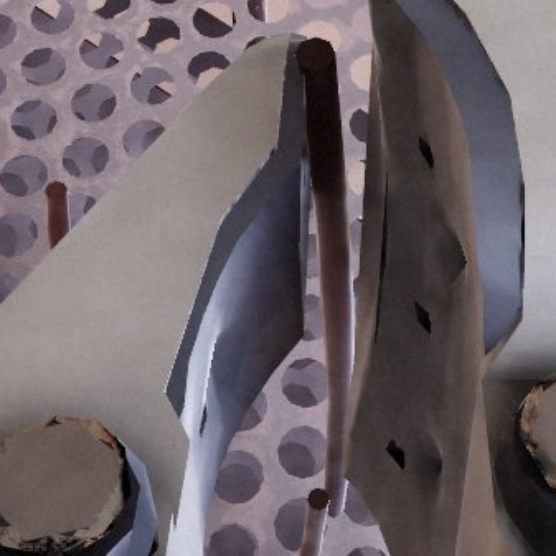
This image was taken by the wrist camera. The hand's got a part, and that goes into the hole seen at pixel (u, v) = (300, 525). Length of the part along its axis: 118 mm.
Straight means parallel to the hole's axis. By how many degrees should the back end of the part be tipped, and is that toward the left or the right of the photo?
4.9°, toward the right.
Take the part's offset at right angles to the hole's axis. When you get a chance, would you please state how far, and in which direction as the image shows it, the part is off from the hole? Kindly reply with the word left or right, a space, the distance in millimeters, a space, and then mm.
right 4.1 mm
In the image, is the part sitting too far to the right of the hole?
Yes
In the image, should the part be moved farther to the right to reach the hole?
No
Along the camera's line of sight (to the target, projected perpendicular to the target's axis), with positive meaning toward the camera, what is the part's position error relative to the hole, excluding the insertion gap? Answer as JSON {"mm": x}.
{"mm": 0.9}
